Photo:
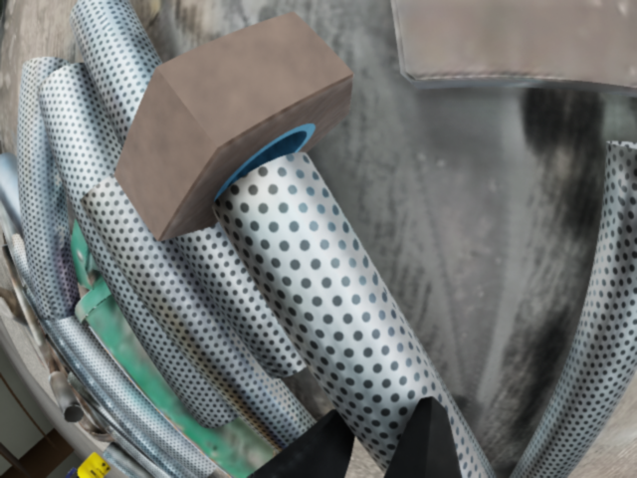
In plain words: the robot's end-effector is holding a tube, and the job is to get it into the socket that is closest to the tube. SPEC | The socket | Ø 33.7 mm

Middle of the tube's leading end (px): (260, 183)
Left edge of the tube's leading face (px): (214, 211)
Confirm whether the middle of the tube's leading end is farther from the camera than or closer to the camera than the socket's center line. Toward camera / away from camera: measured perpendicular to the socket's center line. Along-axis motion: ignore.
Closer
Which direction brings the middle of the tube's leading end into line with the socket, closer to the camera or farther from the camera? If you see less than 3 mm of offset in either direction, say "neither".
Farther
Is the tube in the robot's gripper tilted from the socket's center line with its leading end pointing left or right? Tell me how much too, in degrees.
Right, 8°
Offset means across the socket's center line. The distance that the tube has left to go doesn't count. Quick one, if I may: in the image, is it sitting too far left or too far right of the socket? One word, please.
left
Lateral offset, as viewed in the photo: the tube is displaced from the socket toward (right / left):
Left
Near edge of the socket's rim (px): (258, 154)
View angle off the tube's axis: 76°
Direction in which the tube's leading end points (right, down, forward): [-0.51, -0.86, 0.00]
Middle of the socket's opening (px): (265, 165)
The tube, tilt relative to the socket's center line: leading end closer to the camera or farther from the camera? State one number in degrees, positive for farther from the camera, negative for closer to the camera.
+4
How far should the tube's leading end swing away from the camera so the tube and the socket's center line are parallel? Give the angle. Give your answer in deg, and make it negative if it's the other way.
-4
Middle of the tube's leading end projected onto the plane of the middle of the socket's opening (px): (251, 171)
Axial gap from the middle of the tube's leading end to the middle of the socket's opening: 5 mm
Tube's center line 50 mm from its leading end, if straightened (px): (362, 311)
